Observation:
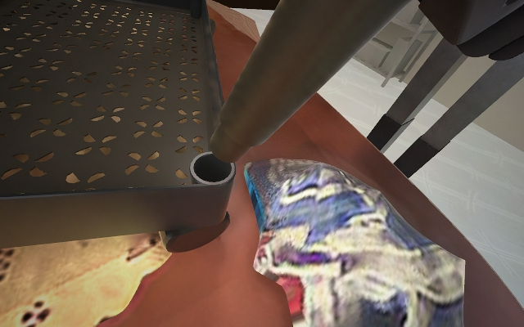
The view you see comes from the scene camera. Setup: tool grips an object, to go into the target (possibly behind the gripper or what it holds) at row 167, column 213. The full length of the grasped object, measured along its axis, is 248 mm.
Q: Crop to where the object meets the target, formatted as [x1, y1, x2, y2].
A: [110, 30, 320, 240]
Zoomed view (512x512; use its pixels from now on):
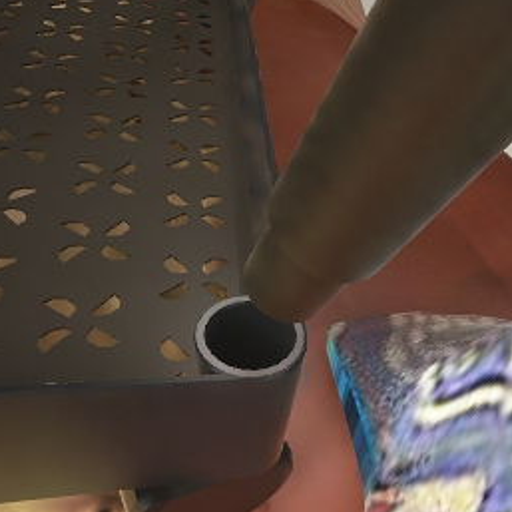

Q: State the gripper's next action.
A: Tilt the object's back end 15 degrees left and 17 degrees away from the camera, pivoting on its bottom. Shift the object 4.6 mm left and 2.5 mm towards the camera. Then slide it straight in.
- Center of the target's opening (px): [251, 333]
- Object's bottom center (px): [285, 284]
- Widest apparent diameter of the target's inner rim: 88 px
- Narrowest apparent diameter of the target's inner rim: 65 px
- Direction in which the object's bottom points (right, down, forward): [-0.46, 0.38, 0.80]
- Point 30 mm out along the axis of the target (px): [261, 175]
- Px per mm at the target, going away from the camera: 4.7
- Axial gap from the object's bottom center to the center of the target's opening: 9.6 mm
